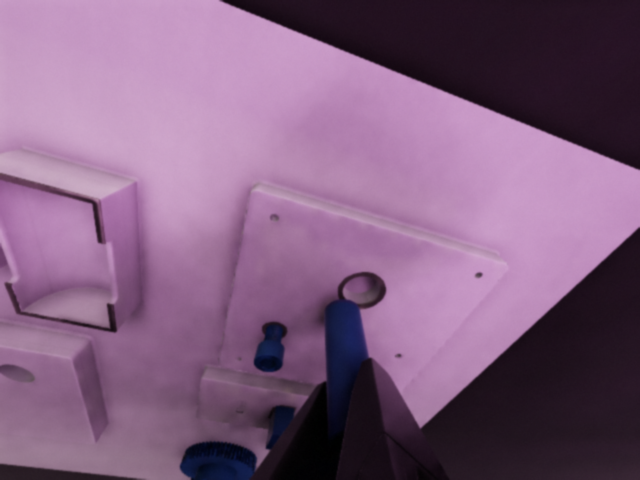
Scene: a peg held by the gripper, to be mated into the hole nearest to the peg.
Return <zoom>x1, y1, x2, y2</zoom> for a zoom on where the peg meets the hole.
<zoom>220, 230, 420, 430</zoom>
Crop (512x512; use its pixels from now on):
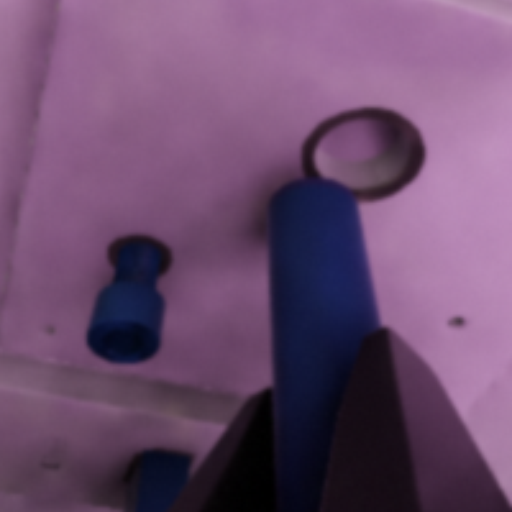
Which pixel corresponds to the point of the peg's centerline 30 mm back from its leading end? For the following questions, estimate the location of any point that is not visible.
(330, 375)
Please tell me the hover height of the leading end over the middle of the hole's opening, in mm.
5.5 mm
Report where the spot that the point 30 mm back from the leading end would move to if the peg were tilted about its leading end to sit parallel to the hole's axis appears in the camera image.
(328, 376)
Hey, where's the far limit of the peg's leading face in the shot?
(317, 240)
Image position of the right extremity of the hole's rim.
(411, 150)
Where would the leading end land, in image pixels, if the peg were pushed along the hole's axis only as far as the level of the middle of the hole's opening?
(309, 186)
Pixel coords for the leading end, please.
(312, 209)
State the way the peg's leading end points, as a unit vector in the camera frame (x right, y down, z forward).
[-0.01, -0.51, 0.86]
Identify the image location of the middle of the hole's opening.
(362, 157)
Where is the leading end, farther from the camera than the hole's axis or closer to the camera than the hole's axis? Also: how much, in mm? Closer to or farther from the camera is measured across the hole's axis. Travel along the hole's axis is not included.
farther, 5.4 mm
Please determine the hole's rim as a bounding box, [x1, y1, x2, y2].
[314, 119, 411, 192]
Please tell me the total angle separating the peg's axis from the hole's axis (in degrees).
1°
